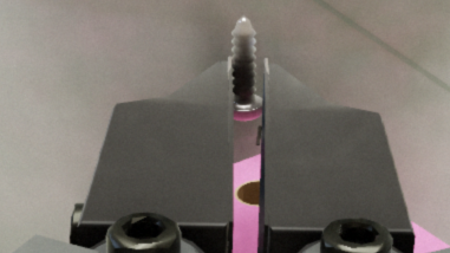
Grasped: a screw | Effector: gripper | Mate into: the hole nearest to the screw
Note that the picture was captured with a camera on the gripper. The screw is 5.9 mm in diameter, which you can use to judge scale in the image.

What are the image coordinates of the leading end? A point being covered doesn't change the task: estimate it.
(244, 115)

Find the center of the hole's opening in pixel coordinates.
(259, 192)

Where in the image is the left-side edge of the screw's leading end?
(223, 115)

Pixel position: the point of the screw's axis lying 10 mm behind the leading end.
(243, 51)

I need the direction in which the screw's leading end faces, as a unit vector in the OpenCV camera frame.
[-0.03, 0.93, 0.38]

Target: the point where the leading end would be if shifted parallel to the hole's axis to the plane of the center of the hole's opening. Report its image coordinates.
(246, 207)

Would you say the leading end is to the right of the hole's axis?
no

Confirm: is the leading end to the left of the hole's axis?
yes

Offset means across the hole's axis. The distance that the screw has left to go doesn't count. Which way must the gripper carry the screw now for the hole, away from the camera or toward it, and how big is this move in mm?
Away from the camera, 4.1 mm.

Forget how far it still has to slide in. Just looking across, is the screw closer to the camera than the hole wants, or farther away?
closer

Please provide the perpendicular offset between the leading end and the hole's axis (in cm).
0.45
